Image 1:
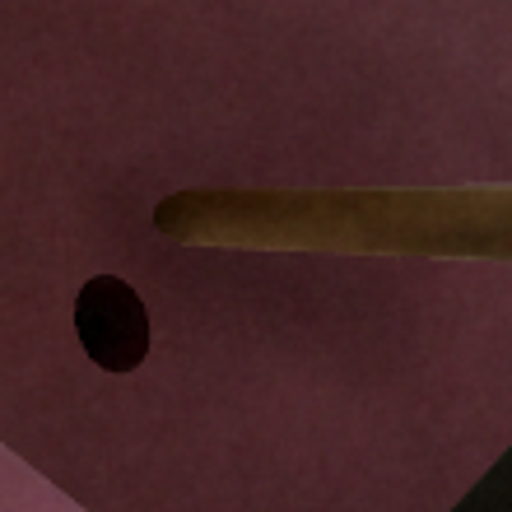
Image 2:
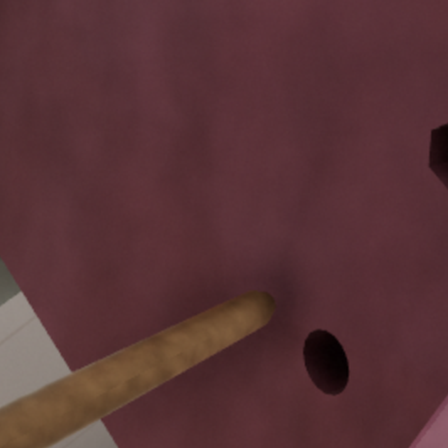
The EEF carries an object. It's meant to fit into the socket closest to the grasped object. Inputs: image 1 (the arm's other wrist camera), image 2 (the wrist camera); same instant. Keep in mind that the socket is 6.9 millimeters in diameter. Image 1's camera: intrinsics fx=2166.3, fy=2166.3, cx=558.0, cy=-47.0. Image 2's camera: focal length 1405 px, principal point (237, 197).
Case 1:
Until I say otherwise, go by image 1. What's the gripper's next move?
Tilt the object's back end 16 degrees toward the top of the picture and 5 degrees to the far side, pivoting on its leading end. Shift the object 6 mm toward the bottom of the picture and 7 mm to the near side. Then guide it straight in.
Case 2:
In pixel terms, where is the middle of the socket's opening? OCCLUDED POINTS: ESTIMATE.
(113, 323)
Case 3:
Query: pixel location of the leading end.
(166, 216)
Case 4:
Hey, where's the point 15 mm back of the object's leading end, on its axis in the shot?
(330, 219)
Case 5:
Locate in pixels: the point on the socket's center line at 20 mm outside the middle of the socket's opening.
(333, 243)
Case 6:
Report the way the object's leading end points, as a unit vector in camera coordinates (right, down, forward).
[-0.83, 0.05, 0.56]
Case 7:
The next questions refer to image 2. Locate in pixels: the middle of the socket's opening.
(325, 362)
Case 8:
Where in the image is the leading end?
(265, 303)
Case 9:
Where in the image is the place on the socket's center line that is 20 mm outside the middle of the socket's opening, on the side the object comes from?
(166, 416)
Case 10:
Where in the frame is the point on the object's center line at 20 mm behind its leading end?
(147, 364)
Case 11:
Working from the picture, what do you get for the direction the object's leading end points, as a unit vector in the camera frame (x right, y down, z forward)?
[0.56, -0.22, 0.80]
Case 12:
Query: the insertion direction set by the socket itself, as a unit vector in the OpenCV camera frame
[0.78, -0.18, 0.60]
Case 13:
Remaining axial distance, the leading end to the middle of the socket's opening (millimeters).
2 mm
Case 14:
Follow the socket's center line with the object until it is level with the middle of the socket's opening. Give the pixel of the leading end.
(278, 299)
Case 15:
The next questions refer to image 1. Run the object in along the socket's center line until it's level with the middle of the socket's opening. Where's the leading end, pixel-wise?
(149, 223)
